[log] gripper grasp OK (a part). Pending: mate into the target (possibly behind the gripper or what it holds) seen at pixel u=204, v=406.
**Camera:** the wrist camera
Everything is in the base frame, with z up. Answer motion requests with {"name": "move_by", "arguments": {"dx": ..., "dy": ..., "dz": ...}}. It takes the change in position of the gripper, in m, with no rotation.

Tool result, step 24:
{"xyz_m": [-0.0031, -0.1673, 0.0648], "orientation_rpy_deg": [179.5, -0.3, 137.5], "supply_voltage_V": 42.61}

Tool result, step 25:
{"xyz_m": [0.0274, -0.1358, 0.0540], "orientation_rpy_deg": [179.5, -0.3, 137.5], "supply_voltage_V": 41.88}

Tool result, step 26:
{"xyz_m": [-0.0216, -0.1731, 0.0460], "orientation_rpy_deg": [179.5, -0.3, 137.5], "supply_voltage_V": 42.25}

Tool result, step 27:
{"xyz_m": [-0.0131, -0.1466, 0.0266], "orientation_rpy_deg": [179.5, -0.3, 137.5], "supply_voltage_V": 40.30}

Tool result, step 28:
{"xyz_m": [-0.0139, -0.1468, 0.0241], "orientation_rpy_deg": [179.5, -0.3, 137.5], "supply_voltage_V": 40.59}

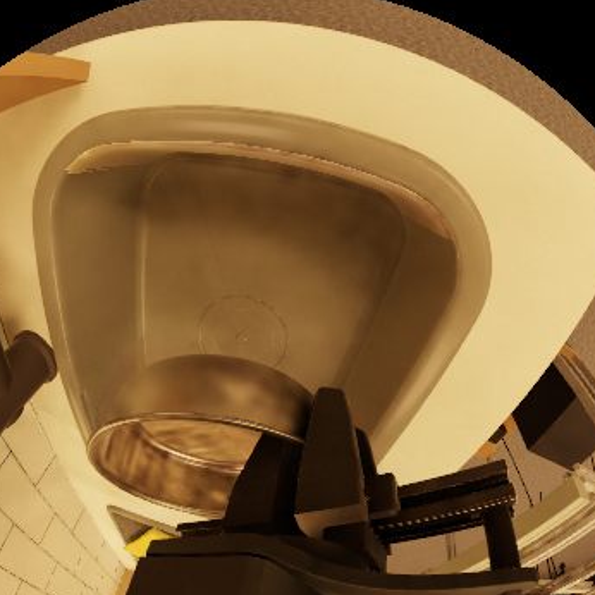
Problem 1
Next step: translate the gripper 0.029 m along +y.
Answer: {"name": "move_by", "arguments": {"dx": 0.0000, "dy": 0.0290, "dz": 0.0000}}

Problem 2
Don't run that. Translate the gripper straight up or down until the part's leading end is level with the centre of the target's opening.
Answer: {"name": "move_by", "arguments": {"dx": 0.0000, "dy": 0.0000, "dz": -0.0112}}

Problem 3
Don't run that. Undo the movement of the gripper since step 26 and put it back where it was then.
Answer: {"name": "move_by", "arguments": {"dx": -0.0077, "dy": -0.0263, "dz": 0.0219}}
